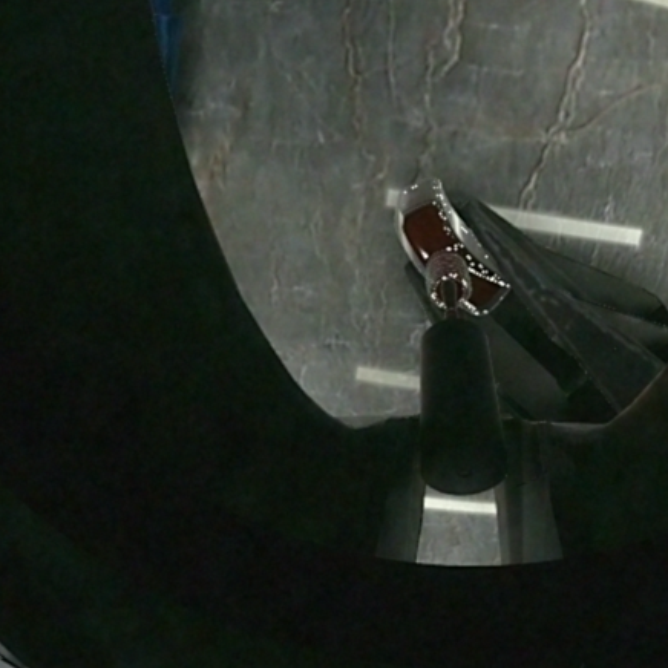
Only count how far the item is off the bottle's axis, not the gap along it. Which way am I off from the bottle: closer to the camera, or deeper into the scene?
Closer to the camera.
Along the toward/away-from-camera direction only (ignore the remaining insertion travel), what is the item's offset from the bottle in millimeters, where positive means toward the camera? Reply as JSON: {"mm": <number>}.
{"mm": 3.2}
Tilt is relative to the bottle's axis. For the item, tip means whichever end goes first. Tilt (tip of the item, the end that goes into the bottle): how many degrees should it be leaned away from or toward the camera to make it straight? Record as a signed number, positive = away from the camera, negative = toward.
5.1°
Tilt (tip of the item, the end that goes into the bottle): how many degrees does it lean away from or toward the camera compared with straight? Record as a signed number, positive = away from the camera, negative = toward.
-5.1°
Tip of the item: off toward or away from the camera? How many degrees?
Toward, 5.1°
